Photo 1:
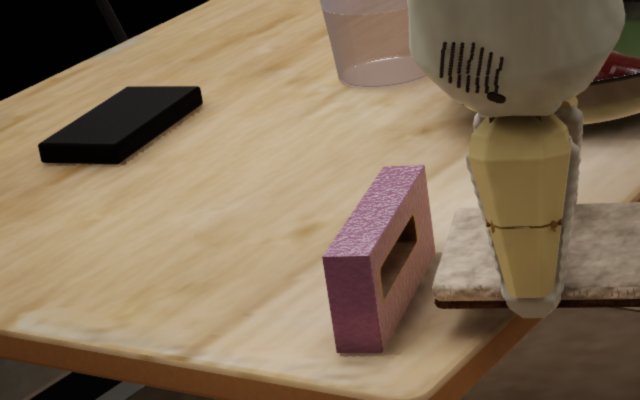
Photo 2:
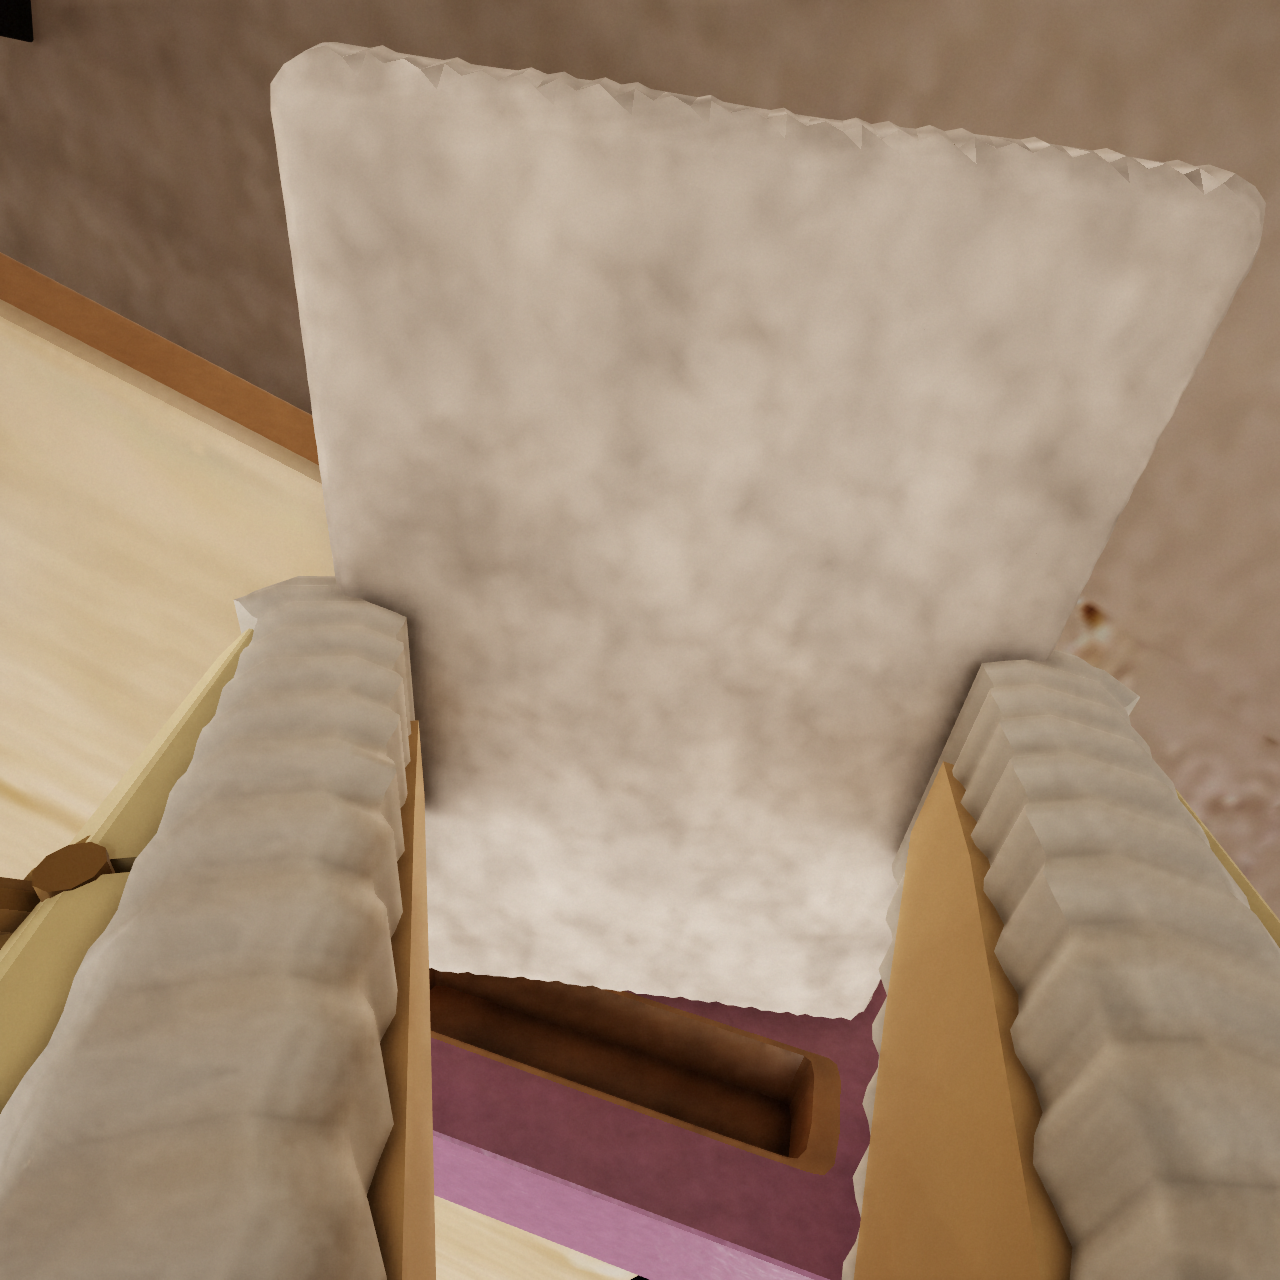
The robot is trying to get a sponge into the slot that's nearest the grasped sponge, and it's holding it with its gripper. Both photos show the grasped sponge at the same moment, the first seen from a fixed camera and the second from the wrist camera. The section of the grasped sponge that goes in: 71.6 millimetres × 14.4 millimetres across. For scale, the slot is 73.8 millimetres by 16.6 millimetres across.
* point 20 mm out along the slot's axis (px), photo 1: [437, 254]

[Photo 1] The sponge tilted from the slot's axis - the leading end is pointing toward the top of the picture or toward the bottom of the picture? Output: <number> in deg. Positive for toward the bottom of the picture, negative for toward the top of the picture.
+0.2
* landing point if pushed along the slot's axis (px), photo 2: [613, 1038]

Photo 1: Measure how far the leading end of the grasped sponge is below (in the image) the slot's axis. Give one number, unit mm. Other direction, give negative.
+1.5

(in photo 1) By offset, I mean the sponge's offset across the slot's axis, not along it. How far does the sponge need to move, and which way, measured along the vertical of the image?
1.5 mm toward the top
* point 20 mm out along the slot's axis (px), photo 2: [610, 970]
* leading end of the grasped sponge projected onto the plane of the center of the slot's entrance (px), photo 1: [398, 257]
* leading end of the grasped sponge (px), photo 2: [628, 958]
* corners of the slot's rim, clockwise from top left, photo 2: [429, 932], [815, 1059], [809, 1166], [380, 1014]
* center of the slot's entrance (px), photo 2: [599, 1037]
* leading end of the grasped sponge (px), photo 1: [443, 256]
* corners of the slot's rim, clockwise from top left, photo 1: [413, 212], [417, 241], [383, 300], [379, 269]
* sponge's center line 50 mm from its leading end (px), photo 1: [541, 254]
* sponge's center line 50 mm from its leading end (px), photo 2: [671, 703]
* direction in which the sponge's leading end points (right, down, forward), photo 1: [-0.95, 0.03, 0.30]

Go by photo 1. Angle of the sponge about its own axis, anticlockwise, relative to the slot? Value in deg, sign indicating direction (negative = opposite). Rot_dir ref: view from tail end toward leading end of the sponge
+11.8

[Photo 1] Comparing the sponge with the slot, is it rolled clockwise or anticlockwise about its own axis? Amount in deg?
anticlockwise, 11.8°
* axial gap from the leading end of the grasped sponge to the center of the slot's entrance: 23.6 mm
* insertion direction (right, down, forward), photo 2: [-0.12, 0.83, 0.54]

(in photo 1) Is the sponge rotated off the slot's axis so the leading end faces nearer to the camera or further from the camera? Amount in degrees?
nearer, 0.6°

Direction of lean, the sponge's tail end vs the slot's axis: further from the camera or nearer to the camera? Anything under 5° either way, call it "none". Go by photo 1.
none

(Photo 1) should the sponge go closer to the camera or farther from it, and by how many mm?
farther from the camera, 2.0 mm
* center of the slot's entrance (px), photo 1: [399, 254]
